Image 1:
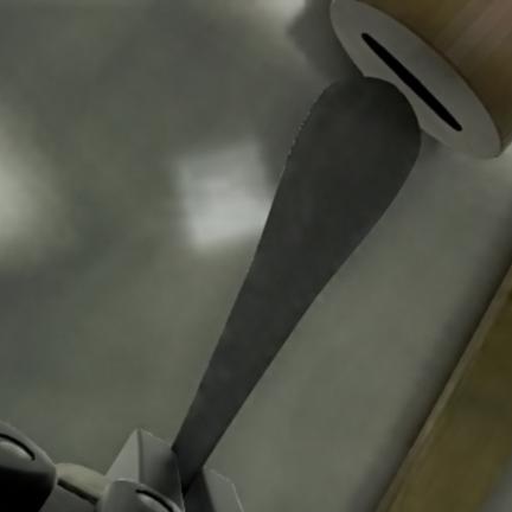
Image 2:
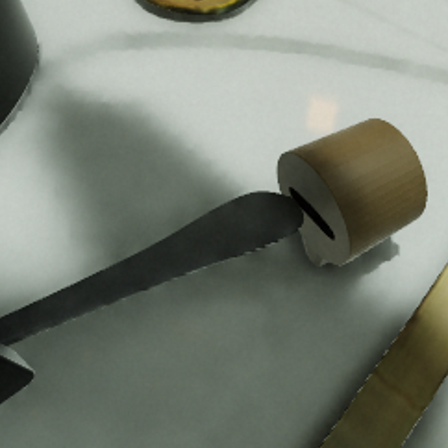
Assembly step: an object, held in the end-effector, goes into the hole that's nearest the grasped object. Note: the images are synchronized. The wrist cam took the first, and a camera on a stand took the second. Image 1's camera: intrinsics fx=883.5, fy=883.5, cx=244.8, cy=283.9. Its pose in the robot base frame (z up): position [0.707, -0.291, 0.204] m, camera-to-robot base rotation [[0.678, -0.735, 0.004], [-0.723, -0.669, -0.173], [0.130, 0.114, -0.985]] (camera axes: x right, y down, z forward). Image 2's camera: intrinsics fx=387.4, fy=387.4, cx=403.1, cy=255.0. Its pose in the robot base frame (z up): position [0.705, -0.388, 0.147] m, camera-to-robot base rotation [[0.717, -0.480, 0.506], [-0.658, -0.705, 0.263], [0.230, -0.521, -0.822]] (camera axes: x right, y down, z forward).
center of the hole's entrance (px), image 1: [412, 82]
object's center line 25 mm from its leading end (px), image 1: [331, 194]
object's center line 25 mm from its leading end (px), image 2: [233, 229]
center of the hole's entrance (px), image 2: [311, 212]
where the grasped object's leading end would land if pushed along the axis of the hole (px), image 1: [409, 66]
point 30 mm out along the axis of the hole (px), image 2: [233, 251]
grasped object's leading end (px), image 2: [293, 201]
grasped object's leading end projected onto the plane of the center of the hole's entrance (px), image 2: [306, 195]
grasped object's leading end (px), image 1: [391, 85]
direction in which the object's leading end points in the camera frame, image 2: [0.50, -0.44, 0.75]
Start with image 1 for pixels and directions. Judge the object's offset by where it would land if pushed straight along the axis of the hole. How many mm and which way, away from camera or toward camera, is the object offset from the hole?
6 mm toward the camera.
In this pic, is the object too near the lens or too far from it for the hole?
Too near
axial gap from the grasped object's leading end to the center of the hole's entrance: 5 mm
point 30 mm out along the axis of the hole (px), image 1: [309, 194]
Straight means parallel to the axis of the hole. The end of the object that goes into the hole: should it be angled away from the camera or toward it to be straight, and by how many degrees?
Toward the camera, 14°
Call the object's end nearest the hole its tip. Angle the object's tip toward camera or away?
toward
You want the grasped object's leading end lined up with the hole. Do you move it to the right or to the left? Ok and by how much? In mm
3 mm right
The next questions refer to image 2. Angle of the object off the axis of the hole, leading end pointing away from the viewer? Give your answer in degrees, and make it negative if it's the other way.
19
